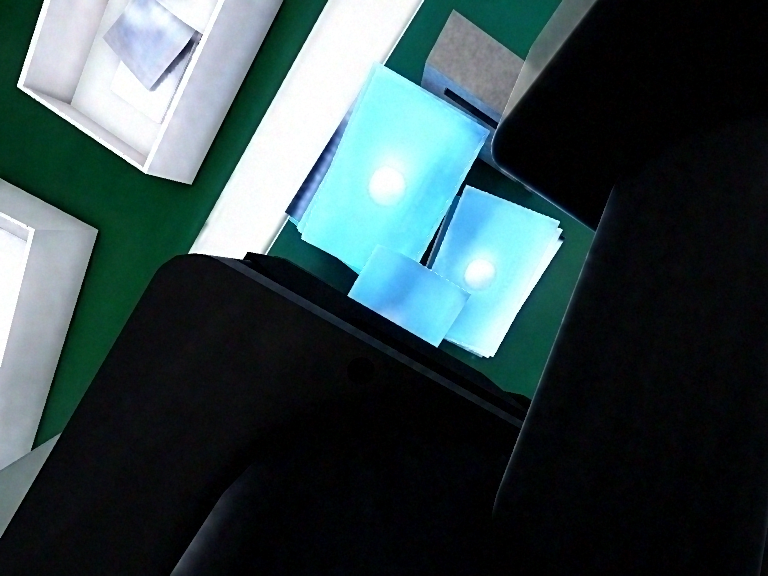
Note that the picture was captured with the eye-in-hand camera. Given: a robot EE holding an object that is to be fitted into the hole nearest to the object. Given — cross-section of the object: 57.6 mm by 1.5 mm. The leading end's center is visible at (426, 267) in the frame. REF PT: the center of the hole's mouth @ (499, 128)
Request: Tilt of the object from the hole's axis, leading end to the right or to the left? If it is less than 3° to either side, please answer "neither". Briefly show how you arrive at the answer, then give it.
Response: Leading end at (426, 267)
30 mm back along its center line: (397, 314)
If it were straight, that would be at (397, 313)
The difference has a component of 0.9 px to the right
At about 1.82 px/mm, that's 0.9 / 1.82 = 0.5 mm
Its back end leans asin(0.5 / 30) = 1° that way, so its leading end points to the left
Final answer: neither

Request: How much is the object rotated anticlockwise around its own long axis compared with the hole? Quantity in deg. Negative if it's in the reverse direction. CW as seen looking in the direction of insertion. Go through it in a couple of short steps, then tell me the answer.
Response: Across its leading end, its midline runs from (379, 239) to (471, 293)
Matched to the hole, that would run from (379, 239) to (470, 293)
So it's rolled about 1° anticlockwise
Final answer: 1

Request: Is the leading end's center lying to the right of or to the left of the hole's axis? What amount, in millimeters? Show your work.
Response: Leading end at (426, 267), hole at (499, 128)
Gap along the axis ≈ 72.8 mm
Pushed straight in, it lands at (509, 135)
Its miss has a component of 12.2 px to the right
Scale that way ≈ 2.13 px/mm
Offset = 12.2 / 2.13 = 5.7 mm
Final answer: Right, 5.7 mm

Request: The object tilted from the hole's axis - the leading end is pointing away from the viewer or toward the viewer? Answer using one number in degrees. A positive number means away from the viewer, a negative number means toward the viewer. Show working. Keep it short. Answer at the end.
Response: Leading end at (426, 267)
30 mm back along its center line: (397, 314)
If it were straight, that would be at (397, 313)
The difference has a component of 1.1 px toward the viewer
At about 0.47 px/mm, that's 1.1 / 0.47 = 2.3 mm
Its back end leans asin(2.3 / 30) = 4° that way, so its leading end points away from the viewer
Final answer: 4

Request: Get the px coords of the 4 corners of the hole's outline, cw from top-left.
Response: (445, 86), (555, 162), (548, 165), (443, 93)

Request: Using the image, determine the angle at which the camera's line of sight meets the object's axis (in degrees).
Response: 88°

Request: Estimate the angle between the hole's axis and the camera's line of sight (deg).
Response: 63°

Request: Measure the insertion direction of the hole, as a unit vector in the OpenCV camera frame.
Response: [0.51, -0.84, -0.20]
